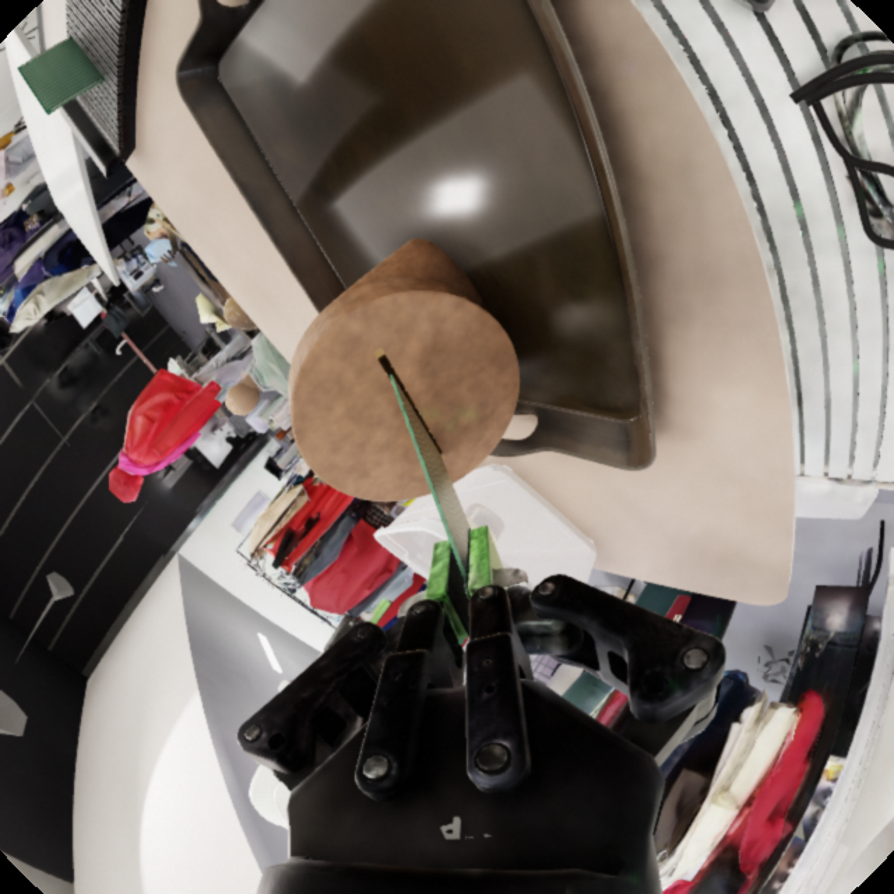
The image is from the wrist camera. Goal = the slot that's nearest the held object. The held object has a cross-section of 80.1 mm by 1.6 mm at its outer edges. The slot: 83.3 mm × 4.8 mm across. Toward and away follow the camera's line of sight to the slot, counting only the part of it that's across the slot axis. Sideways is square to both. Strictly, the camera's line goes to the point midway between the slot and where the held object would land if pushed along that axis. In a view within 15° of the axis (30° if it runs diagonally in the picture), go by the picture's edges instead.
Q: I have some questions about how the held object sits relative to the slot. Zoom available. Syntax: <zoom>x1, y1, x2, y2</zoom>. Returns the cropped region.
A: <zoom>320, 250, 640, 570</zoom>
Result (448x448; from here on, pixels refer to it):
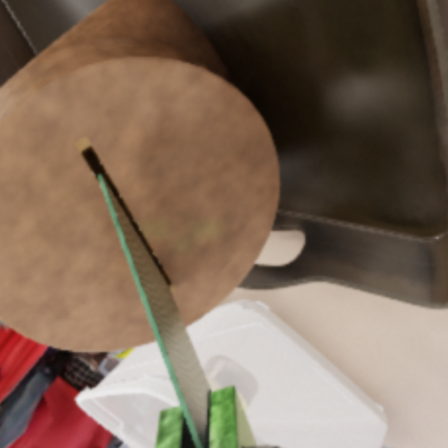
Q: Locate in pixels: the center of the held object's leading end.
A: (137, 238)
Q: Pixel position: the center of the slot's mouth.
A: (130, 224)
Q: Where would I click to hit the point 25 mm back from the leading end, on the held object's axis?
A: (154, 281)
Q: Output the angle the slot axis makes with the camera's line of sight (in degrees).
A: 35
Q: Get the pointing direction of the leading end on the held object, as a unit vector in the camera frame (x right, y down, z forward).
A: [-0.31, -0.72, 0.62]
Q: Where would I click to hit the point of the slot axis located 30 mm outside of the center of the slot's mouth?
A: (153, 262)
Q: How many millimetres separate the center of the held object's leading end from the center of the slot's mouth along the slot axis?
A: 7 mm
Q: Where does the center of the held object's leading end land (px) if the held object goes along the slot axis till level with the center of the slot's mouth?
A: (132, 229)
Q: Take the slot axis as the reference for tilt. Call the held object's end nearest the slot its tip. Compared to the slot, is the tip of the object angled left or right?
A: Right.
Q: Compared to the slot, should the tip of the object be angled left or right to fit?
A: Left.
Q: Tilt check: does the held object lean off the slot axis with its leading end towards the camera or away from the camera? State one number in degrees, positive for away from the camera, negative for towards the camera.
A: -10
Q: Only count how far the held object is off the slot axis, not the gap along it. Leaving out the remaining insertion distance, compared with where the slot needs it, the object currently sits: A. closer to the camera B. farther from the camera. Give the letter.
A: B
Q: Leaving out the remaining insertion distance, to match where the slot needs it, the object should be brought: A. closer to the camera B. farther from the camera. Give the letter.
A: A
